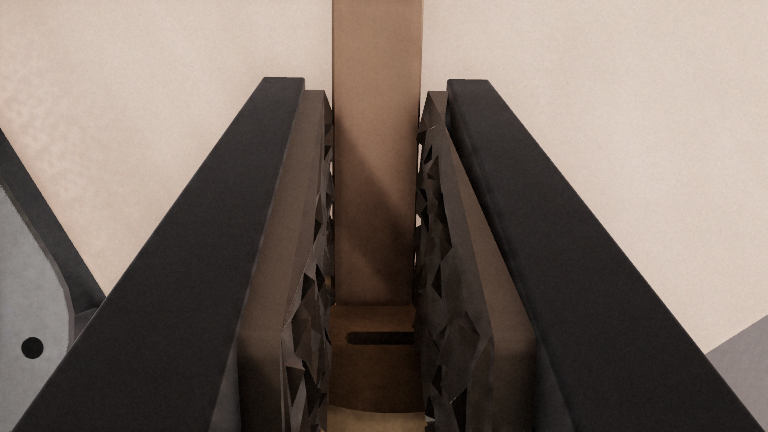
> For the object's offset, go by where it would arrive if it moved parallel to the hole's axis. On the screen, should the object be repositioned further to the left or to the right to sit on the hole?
It should be repositioned further to the right.
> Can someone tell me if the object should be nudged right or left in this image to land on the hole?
It should be nudged right.
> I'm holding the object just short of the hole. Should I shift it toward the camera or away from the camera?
I should shift it toward the camera.
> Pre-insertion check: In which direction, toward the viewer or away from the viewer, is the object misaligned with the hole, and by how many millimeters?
Away from the viewer, 2.0 mm
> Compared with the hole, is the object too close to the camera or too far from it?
Too far
